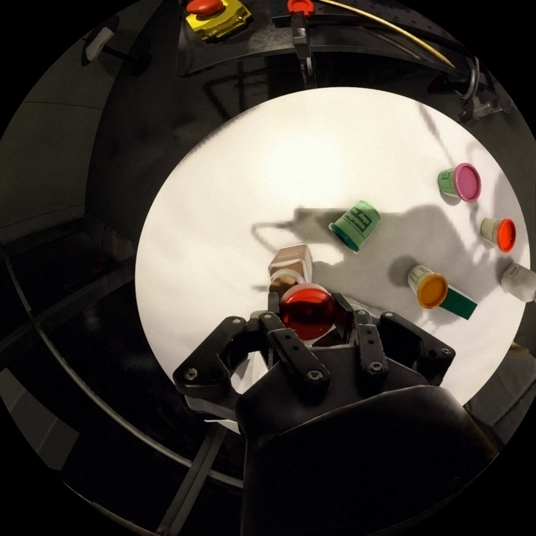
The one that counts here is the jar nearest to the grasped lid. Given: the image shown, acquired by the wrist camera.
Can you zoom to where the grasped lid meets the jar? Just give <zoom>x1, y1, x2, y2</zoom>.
<zoom>240, 210, 380, 350</zoom>
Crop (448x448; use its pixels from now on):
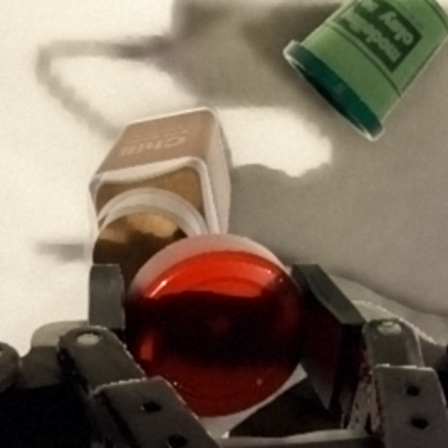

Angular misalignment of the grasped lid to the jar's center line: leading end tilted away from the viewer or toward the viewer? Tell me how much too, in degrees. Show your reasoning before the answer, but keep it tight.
Leading end at (209,315)
10 mm back along its center line: (216,332)
If it were straight, that would be at (206,337)
The difference has a component of 6.3 px toward the viewer
At about 3.51 px/mm, that's 6.3 / 3.51 = 1.8 mm
Its rear end leans asin(1.8 / 10) = 10° that way, so its leading end points away from the viewer
Answer: away, 10°

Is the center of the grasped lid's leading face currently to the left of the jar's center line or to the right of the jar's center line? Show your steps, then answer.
Leading end at (209,315), jar at (143,261)
Gap along the axis ≈ 36.2 mm
Pushed straight on, it lands at (217,253)
Its miss has a component of 69.9 px to the right
Scale that way ≈ 3.28 px/mm
Offset = 69.9 / 3.28 = 21.3 mm
Answer: right

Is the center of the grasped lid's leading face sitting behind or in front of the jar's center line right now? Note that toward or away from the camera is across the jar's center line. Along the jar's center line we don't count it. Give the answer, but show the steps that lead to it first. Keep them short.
Leading end at (209,315), jar at (143,261)
Gap along the axis ≈ 36.2 mm
Pushed straight on, it lands at (217,253)
Its miss has a component of 24.2 px toward the viewer
Scale that way ≈ 2.92 px/mm
Offset = 24.2 / 2.92 = 8.3 mm
Answer: in front

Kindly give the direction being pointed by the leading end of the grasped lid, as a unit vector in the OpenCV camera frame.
[0.00, -0.21, 0.98]

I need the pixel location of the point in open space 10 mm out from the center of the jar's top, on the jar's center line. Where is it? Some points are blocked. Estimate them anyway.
(138,276)

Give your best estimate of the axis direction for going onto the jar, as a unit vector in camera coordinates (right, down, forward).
[0.23, -0.34, 0.91]

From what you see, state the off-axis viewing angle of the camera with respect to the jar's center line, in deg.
28°
